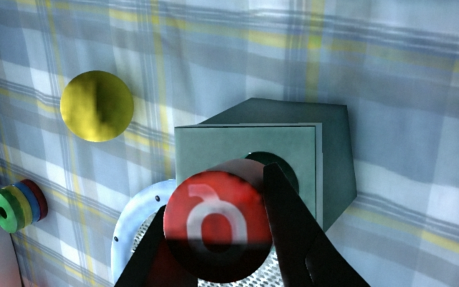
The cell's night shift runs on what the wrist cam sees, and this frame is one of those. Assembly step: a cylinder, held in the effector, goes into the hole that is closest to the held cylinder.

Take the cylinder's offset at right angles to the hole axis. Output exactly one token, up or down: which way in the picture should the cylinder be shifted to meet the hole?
down
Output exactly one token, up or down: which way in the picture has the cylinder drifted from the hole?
up
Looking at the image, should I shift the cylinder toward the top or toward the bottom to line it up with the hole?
Shift it toward the bottom of the image.
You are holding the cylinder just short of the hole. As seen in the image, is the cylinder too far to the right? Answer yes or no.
Yes
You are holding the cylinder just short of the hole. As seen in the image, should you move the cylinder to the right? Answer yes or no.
No
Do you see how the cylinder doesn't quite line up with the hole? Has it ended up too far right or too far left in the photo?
It's ended up too far right.
